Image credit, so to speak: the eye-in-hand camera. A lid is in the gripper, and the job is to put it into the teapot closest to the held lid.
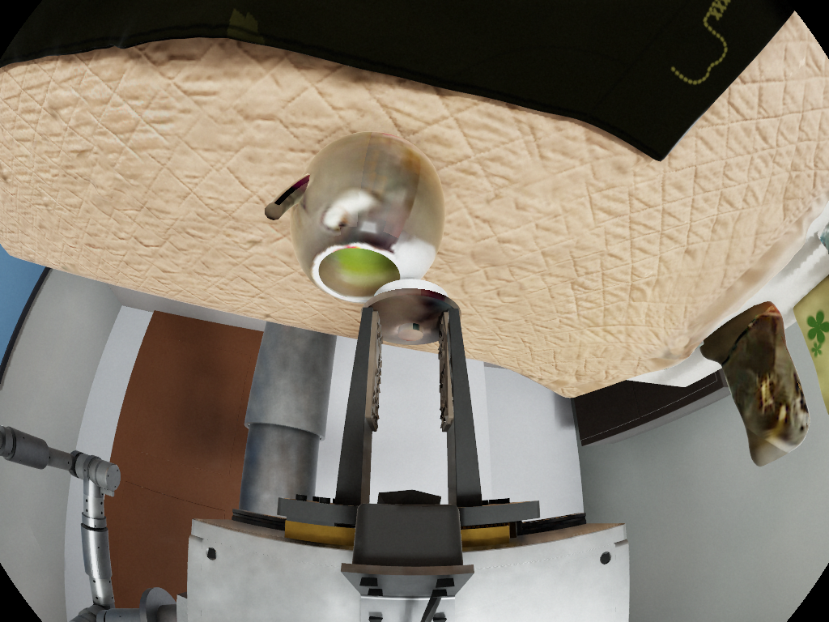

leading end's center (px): [411, 302]
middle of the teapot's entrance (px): [359, 276]
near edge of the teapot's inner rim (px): [358, 247]
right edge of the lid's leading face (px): [448, 304]
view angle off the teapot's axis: 52°
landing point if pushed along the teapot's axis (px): [411, 283]
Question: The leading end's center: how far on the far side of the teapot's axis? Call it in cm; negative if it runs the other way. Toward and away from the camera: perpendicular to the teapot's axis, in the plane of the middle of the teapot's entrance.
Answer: +0.24
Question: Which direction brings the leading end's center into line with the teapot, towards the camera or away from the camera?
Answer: towards
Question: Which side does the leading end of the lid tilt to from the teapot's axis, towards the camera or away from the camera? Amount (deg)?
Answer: 0°
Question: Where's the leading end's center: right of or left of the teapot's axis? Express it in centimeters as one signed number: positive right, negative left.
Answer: +2.55
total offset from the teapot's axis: 2.56 cm
